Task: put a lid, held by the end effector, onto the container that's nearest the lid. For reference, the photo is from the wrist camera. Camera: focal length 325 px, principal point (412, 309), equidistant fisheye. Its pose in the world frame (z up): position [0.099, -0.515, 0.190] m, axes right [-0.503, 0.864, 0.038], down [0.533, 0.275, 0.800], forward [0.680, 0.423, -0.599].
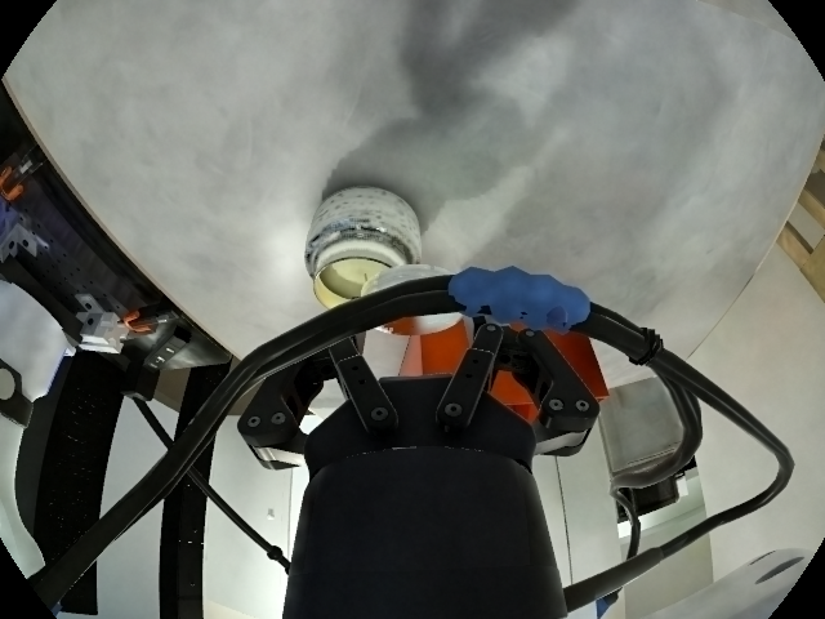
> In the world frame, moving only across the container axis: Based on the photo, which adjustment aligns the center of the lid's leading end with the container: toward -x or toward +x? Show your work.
Move to the right ≈ -32.9 mm, along [-0.44, 0.90, 0.00]
Move further from the camera ≈ 3.2 mm, along [0.90, 0.44, 0.00]
x: -32.9 × -0.44 + 3.2 × 0.9 = 17.4 mm
Final answer: +x

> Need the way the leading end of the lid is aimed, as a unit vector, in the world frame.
[-0.11, -0.07, -0.99]

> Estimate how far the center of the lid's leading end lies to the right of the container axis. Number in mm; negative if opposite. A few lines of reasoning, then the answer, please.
Leading end at (413, 295), container at (359, 291)
Gap along the axis ≈ 4.8 mm
Pushed straight on, it lands at (412, 289)
Its miss has a component of 53.4 px to the right
Scale that way ≈ 1.62 px/mm
Offset = 53.4 / 1.62 = 33.0 mm
Final answer: 33.0

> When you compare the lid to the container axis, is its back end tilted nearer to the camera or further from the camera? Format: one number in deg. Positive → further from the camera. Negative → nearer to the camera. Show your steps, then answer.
If it were straight, the lid would be seen about 51° from end-on
It's seen about 58° from end-on
Its back end leans 58 - 51 = 7° further from the camera, so its leading end points nearer to the camera
Final answer: 7

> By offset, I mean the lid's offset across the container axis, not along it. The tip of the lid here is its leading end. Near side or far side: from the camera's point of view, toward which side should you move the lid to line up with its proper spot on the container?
Far side

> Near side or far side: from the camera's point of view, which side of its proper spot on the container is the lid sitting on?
Near side

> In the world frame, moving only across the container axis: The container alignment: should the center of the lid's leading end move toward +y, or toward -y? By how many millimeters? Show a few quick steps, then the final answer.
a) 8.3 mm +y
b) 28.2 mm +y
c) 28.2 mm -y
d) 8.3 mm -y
Move to the right ≈ -32.9 mm, along [-0.44, 0.90, 0.00]
Move further from the camera ≈ 3.2 mm, along [0.90, 0.44, 0.00]
y: -32.9 × 0.9 + 3.2 × 0.44 = -28.2 mm
Final answer: c

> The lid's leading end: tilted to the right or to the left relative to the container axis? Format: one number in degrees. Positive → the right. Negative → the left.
-1

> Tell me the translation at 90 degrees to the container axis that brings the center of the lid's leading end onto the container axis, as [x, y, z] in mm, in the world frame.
[17.3, -28.2, 0.0]
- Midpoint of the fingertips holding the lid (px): (414, 305)
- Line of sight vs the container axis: 50°
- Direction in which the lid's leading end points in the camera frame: [-0.04, -0.87, 0.49]
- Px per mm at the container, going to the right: 1.6
